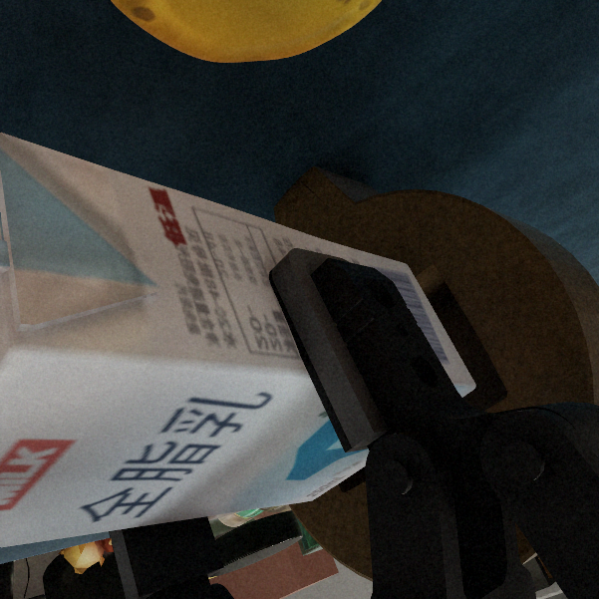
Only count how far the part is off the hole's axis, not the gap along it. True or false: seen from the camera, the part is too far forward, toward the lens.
True
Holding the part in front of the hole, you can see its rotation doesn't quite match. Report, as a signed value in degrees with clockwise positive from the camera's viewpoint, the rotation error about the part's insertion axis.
-3 degrees
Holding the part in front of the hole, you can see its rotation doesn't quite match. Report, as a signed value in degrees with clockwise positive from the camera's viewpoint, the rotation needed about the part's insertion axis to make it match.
+3 degrees
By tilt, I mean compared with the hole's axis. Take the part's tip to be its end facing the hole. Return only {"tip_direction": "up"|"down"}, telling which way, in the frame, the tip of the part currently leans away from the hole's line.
{"tip_direction": "down"}
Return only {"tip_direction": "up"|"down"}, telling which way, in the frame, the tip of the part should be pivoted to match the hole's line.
{"tip_direction": "up"}
